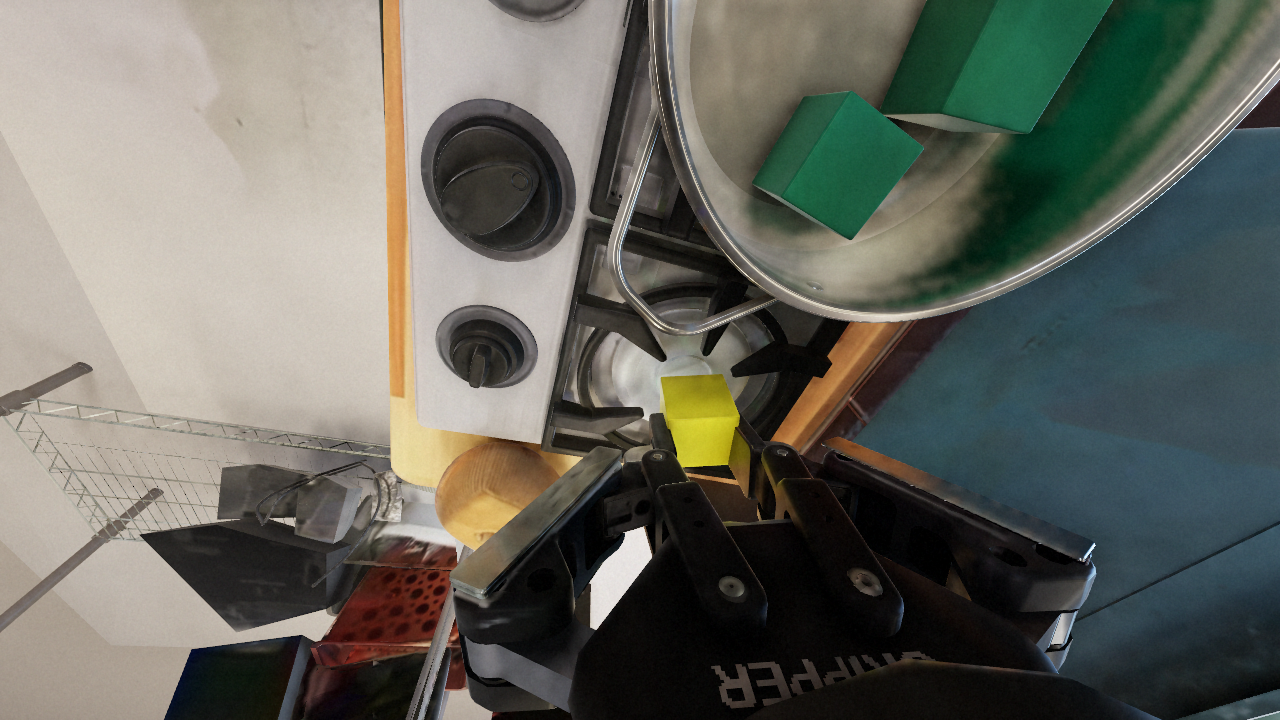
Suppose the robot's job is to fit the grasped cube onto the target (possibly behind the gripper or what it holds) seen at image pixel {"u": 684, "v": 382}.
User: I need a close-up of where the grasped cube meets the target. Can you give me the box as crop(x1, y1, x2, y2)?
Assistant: crop(620, 260, 810, 450)
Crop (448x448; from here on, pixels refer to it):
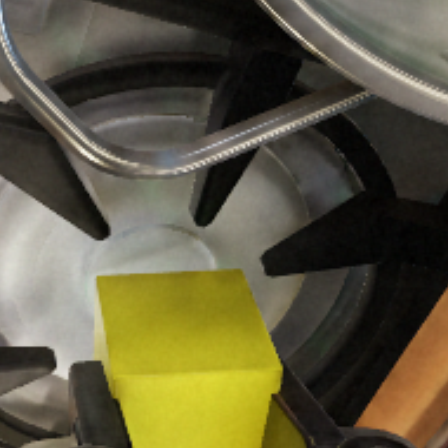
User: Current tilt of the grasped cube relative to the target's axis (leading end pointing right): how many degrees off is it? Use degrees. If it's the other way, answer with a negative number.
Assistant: 1
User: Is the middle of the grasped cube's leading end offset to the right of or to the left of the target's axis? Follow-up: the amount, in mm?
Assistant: left, 0.1 mm
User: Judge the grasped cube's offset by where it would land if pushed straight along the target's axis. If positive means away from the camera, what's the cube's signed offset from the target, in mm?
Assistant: -7.2 mm
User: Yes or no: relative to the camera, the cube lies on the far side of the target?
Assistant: No
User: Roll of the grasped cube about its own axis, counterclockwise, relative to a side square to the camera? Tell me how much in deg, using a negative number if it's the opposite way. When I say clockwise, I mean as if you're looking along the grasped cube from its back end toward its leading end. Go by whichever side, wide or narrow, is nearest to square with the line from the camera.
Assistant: -15
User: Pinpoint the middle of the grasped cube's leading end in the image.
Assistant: (164, 327)
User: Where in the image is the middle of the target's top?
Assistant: (153, 288)
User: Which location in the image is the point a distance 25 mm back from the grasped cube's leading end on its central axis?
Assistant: (187, 416)
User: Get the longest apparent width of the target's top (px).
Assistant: 127 px
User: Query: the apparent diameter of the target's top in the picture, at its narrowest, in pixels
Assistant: 99 px
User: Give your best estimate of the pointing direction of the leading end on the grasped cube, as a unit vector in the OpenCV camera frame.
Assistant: [-0.06, -0.57, 0.82]
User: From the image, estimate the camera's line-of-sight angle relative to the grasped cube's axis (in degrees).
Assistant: 42°
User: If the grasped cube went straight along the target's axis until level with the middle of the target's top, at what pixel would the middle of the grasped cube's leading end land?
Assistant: (145, 264)
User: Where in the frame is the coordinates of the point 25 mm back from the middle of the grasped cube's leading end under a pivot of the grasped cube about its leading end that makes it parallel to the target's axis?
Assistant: (190, 415)
